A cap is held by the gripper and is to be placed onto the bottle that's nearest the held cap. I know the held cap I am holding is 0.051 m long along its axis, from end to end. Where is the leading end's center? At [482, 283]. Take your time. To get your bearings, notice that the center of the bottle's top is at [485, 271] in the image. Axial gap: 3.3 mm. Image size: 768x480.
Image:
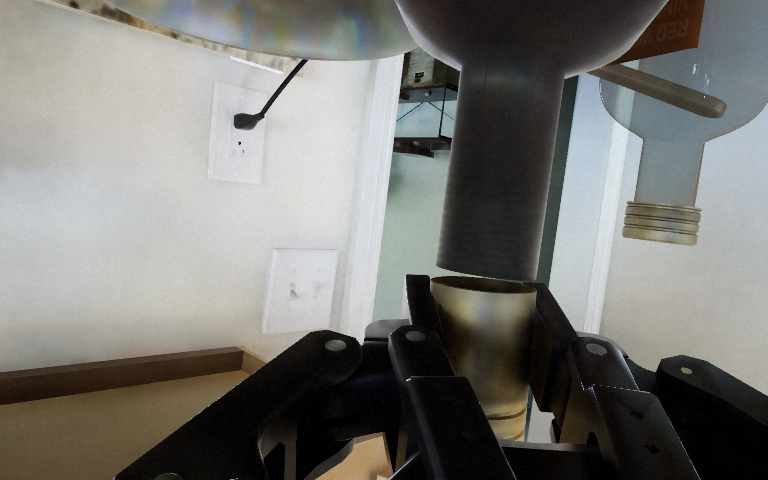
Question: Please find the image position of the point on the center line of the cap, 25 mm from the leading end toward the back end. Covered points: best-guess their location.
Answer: [475, 369]
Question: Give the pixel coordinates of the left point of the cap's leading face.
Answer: [430, 278]
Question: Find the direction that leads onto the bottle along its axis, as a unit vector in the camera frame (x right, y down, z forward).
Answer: [0.12, -0.99, -0.07]
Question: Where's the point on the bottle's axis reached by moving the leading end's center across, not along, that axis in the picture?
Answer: [483, 282]
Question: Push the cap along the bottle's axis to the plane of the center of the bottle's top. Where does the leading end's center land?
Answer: [484, 272]
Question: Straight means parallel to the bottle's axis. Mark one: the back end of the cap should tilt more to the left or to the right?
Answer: left
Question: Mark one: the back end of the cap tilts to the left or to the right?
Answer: right
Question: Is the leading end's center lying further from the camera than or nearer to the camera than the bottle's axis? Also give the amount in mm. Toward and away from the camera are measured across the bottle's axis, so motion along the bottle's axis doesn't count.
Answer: Unclear from this view: probably between 13.0 mm nearer and 0.0 mm. A closer look or another angle would help.
